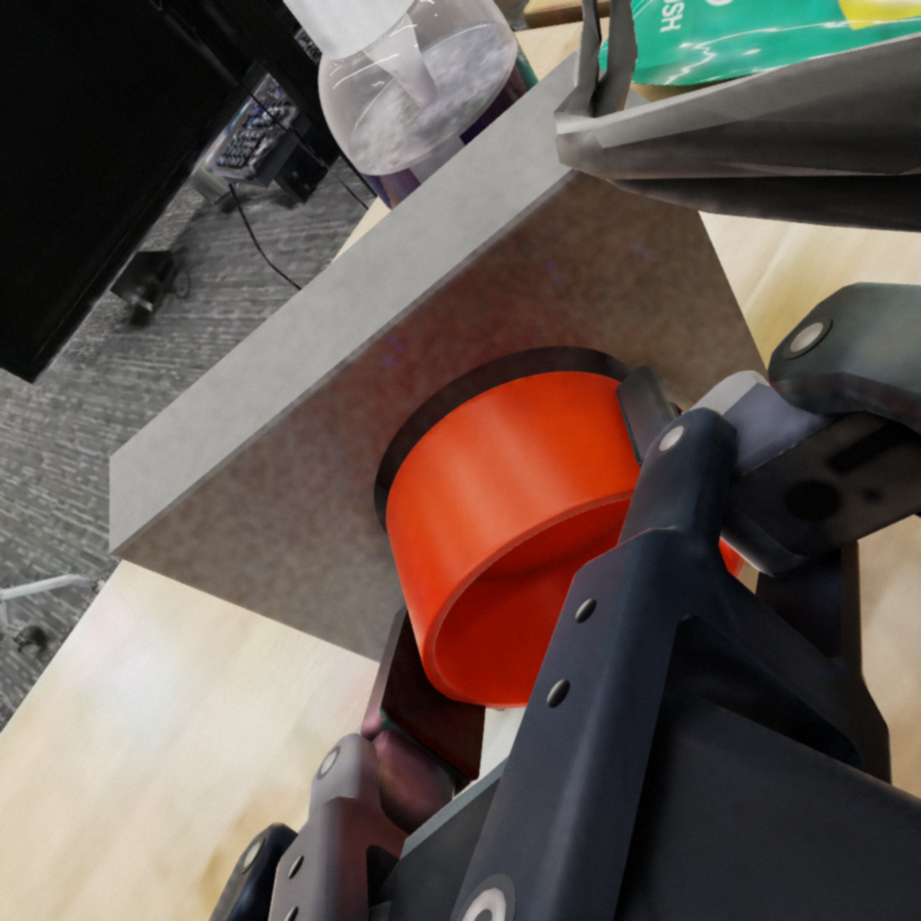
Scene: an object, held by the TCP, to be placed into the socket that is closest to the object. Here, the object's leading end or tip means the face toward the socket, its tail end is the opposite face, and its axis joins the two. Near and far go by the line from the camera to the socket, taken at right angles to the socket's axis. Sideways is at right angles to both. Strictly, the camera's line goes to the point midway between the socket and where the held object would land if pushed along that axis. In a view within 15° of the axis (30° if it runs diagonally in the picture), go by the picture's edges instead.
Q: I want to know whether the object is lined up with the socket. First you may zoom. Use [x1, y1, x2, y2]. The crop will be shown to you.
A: [260, 170, 810, 720]
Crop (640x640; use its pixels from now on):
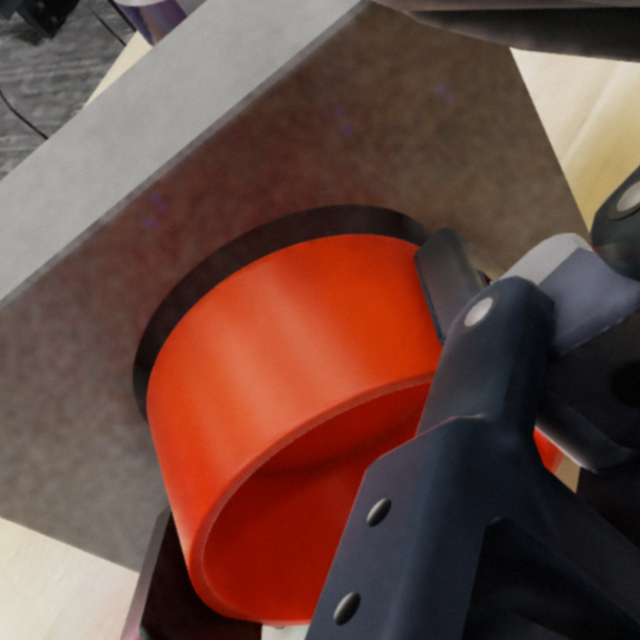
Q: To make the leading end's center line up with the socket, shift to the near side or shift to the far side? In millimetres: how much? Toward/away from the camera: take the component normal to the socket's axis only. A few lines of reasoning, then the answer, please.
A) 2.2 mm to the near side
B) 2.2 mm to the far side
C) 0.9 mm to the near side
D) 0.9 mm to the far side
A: Leading end at (305, 364), socket at (298, 347)
Gap along the axis ≈ 3.5 mm
Pushed straight in, it lands at (298, 351)
Its miss has a component of 3.2 px to the far side
Scale that way ≈ 3.46 px/mm
Offset = 3.2 / 3.46 = 0.9 mm
=> C
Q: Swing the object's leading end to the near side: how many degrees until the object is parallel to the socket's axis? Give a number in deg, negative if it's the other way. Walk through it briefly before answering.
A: If it were straight, the object would be seen about 52° from end-on
It's seen about 51° from end-on
Its tail end leans 52 - 51 = 1° to the near side, so its leading end points to the far side
=> +1
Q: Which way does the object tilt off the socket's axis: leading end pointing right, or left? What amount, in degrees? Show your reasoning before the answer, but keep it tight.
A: Leading end at (305, 364)
20 mm back along its center line: (349, 448)
If it were straight, that would be at (352, 448)
The difference has a component of 1.8 px left
At about 6.11 px/mm, that's 1.8 / 6.11 = 0.3 mm
Its tail end leans asin(0.3 / 20) = 1° that way, so its leading end points right
=> right, 1°
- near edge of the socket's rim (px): (237, 236)
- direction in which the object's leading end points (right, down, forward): [-0.30, -0.67, 0.68]
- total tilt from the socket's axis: 1°
